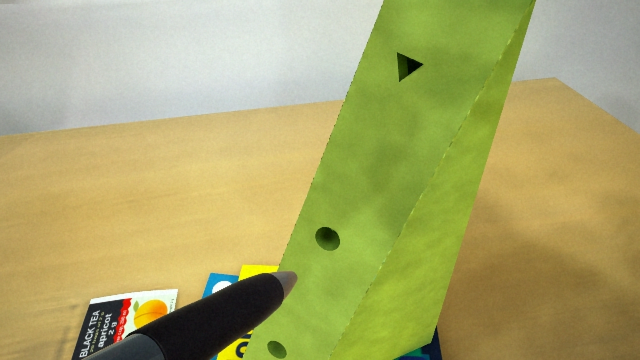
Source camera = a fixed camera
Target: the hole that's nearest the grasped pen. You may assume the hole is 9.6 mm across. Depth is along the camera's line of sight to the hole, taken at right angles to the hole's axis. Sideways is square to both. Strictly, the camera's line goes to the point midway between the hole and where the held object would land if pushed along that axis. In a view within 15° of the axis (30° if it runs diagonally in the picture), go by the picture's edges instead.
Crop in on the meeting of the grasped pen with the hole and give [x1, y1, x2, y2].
[180, 120, 420, 360]
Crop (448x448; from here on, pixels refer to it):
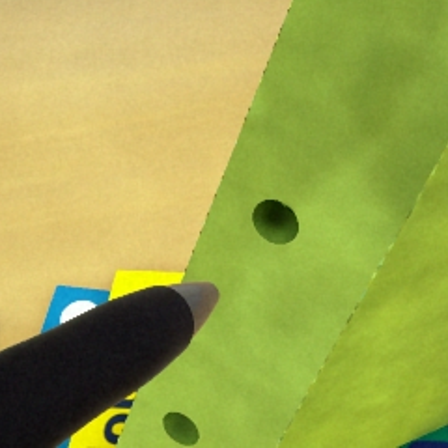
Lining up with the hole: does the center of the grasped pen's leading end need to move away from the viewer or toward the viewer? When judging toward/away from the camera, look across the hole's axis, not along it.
Away
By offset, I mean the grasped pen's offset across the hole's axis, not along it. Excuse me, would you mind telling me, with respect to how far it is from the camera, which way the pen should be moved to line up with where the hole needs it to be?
Farther from the camera
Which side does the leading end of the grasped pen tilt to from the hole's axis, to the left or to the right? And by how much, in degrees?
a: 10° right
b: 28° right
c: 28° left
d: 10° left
a
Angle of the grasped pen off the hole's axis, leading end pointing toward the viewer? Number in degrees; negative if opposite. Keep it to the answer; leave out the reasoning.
-15
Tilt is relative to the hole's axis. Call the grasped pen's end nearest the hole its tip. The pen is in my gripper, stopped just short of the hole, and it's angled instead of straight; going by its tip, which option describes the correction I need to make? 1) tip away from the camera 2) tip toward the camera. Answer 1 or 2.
2
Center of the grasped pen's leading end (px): [208, 294]
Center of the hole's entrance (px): [275, 222]
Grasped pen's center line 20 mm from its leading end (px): [137, 335]
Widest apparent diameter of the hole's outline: 50 px
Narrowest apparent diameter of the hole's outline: 40 px
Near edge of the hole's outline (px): [288, 206]
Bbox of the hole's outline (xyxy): [252, 199, 298, 244]
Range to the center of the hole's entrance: 14.5 cm
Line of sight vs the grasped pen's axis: 31°
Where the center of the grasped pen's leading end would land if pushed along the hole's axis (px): [287, 199]
